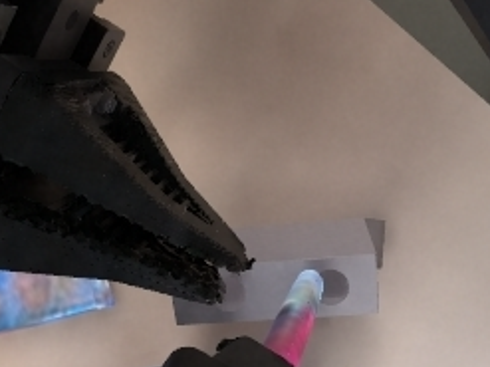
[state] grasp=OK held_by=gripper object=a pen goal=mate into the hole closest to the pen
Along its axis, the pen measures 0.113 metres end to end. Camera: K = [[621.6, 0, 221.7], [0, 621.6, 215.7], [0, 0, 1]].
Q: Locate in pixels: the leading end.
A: [313, 275]

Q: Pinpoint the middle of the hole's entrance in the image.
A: [330, 287]

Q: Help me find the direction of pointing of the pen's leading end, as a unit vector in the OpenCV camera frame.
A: [0.26, -0.21, 0.94]

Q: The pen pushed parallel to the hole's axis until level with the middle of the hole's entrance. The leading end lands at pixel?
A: [313, 274]

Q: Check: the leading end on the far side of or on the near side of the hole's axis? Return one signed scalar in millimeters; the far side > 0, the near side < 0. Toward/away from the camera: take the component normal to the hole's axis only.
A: -6.3

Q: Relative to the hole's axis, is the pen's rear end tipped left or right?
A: Left

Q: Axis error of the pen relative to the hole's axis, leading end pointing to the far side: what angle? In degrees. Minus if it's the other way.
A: 7
